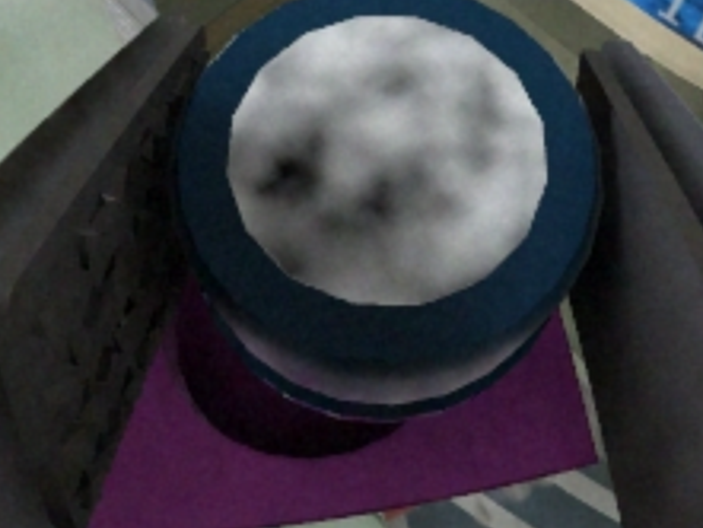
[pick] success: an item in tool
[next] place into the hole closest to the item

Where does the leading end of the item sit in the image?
(381, 241)

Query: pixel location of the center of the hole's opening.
(305, 306)

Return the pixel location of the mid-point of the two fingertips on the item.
(388, 133)

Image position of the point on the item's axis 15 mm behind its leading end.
(384, 192)

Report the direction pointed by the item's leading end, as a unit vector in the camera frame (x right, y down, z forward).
[0.01, 0.50, 0.87]

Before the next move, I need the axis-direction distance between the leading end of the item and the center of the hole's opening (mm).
24.5 mm

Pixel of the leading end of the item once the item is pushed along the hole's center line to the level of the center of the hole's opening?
(375, 299)

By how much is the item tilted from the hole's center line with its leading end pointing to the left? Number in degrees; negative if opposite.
-1

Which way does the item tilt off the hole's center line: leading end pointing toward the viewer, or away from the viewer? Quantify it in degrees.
Away, 1°

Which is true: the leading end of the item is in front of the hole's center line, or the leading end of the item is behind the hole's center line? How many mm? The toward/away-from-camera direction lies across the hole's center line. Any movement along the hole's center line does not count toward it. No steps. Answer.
Behind, 0.6 mm

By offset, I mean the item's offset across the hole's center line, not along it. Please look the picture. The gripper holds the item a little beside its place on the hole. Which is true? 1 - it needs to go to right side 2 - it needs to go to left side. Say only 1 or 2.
2

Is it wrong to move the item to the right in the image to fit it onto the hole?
Yes
